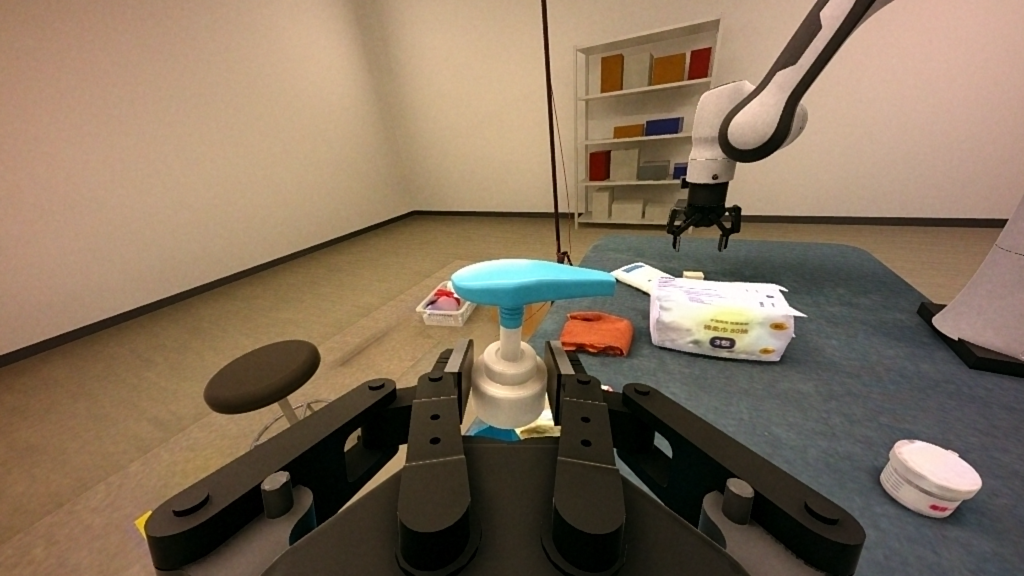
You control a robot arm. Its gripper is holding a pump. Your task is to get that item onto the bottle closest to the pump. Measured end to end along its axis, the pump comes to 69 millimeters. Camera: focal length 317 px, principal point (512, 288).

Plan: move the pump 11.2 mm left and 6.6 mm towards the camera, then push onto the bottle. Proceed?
No. Swing the pump's top 7.2 deg left, pivoting on its bottom. Then make that move, and slide it straight on.

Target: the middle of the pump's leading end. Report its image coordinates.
(508, 398)

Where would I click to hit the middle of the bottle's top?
(493, 447)

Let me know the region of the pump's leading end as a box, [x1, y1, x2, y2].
[471, 374, 545, 429]

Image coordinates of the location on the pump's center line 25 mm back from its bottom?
(510, 357)

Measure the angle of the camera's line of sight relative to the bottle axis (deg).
38.2

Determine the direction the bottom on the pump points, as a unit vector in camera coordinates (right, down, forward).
[-0.03, 0.90, 0.43]

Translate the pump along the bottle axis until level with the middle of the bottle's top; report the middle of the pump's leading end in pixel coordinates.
(513, 431)

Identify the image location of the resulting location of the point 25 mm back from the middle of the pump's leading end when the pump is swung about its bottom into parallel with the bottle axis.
(502, 357)
